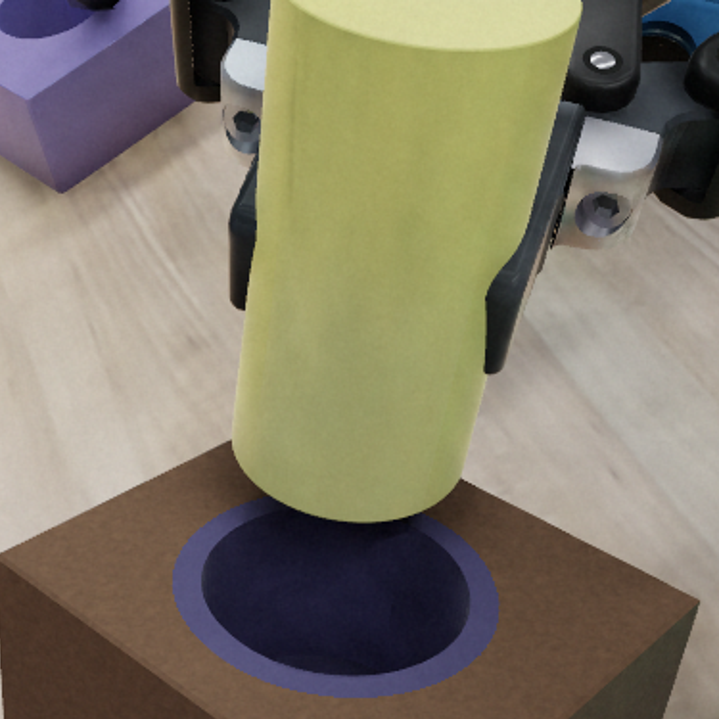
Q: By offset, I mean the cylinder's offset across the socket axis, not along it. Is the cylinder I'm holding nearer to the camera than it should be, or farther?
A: It's farther than it should be.
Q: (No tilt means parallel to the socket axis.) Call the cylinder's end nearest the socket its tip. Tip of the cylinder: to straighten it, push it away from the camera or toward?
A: Toward
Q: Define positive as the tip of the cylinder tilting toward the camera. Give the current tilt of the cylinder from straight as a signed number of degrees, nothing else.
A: -8
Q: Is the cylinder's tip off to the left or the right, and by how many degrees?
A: The left, 2°
